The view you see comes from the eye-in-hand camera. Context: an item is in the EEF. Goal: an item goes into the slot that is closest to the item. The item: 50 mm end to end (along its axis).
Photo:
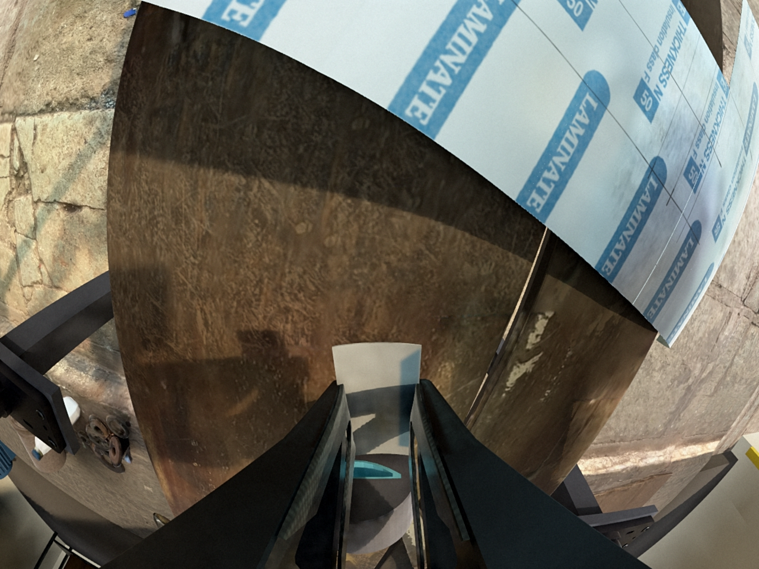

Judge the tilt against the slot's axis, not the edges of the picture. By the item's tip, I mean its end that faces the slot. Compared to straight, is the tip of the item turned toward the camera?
No
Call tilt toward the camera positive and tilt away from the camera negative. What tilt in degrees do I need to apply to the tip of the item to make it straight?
+6.3°
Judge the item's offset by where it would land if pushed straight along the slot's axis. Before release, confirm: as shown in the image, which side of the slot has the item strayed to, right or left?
Right
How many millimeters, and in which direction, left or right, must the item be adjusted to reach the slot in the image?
10.1 mm, left
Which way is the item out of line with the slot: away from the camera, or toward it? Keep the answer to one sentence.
It is out of line away from the camera.
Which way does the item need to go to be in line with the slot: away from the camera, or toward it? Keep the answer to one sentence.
It needs to go toward the camera.
